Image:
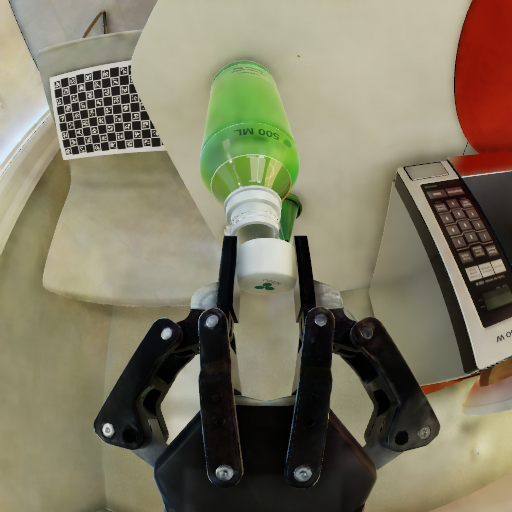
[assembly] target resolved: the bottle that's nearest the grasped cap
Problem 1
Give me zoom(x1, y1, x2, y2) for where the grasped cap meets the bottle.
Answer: zoom(220, 180, 340, 300)
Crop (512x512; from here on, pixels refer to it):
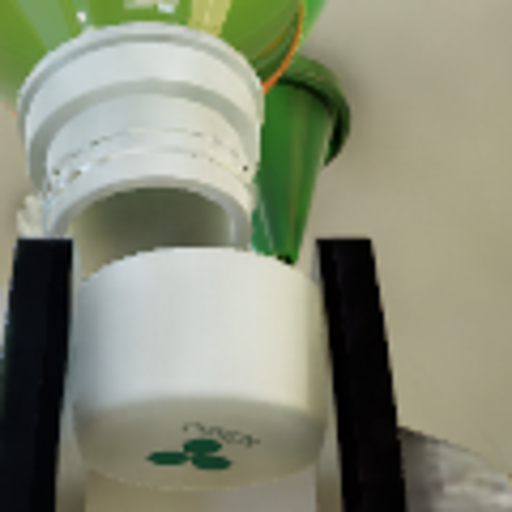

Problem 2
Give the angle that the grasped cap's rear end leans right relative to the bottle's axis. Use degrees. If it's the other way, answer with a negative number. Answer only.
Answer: -5

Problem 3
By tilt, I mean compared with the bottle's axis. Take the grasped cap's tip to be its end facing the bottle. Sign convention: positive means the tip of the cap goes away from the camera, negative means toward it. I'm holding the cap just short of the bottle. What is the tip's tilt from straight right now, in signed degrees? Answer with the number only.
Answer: -4

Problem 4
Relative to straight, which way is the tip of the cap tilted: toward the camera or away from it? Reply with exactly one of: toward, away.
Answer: toward

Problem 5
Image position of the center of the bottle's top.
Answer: [150, 241]

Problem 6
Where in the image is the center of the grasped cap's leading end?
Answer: [199, 310]

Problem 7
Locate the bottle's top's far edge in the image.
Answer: [157, 298]

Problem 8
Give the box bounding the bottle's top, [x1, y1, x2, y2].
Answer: [47, 176, 251, 298]

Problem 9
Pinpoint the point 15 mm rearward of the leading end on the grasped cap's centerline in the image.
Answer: [198, 429]

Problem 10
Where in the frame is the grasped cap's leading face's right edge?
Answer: [327, 308]

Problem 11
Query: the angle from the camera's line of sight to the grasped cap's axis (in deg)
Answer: 61 degrees

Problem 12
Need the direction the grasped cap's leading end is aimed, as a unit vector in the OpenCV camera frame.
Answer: [0.02, -0.88, 0.47]

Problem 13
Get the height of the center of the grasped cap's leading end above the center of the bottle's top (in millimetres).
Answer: 10.1 mm

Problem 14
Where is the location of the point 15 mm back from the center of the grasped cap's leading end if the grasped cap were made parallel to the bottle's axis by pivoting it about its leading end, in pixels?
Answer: [210, 424]

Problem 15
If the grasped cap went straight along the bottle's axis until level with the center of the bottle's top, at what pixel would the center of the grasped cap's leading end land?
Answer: [191, 240]

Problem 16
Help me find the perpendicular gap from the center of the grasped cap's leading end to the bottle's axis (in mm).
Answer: 5.0 mm
